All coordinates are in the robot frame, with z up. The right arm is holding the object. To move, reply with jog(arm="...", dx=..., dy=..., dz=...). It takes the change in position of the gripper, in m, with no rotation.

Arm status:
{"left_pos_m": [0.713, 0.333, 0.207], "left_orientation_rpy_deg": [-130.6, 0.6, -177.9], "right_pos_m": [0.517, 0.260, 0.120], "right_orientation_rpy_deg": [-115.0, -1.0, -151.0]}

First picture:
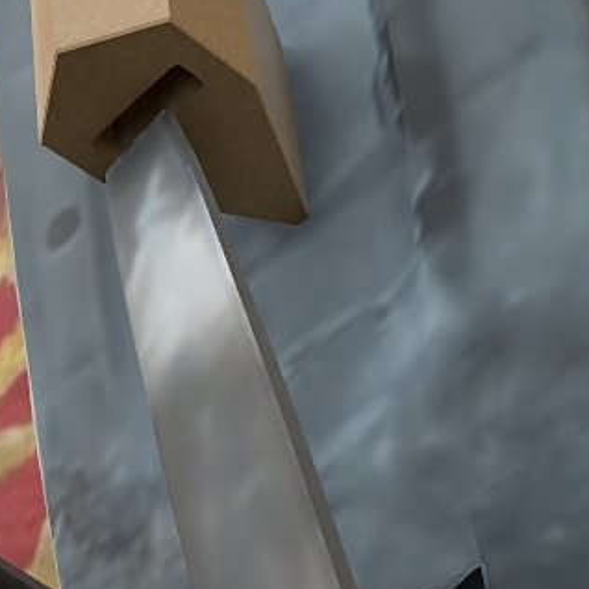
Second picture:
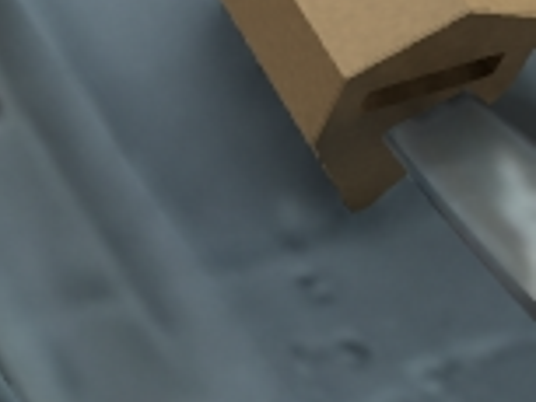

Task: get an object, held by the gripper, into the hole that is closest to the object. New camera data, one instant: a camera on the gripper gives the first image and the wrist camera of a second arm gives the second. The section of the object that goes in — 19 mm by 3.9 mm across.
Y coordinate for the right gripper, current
0.260
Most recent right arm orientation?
[-115.0, -1.0, -151.0]
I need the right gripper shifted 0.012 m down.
jog(arm="right", dx=0.000, dy=0.000, dz=-0.012)
